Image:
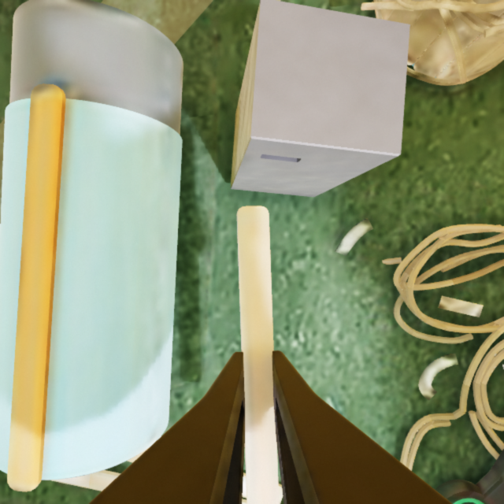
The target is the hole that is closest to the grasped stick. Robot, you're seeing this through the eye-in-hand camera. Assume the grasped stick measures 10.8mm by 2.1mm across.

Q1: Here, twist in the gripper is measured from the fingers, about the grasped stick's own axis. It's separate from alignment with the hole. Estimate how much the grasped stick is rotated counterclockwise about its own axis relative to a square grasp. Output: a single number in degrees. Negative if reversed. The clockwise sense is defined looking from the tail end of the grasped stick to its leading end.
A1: -8
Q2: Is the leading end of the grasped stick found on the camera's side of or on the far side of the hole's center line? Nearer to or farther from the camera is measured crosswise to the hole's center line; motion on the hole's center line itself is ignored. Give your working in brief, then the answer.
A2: Leading end at (252, 206), hole at (280, 158)
Gap along the axis ≈ 16.1 mm
Pushed straight in, it lands at (256, 158)
Its miss has a component of 1.9 px away from the camera
Scale that way ≈ 0.86 px/mm
Offset = 1.9 / 0.86 = 2.2 mm
So: Far side
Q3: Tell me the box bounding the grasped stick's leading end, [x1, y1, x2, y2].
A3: [237, 205, 267, 207]
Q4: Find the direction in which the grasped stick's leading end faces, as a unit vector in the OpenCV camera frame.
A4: [-0.03, -1.00, 0.00]
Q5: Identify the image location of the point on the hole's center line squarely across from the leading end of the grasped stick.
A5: (277, 207)
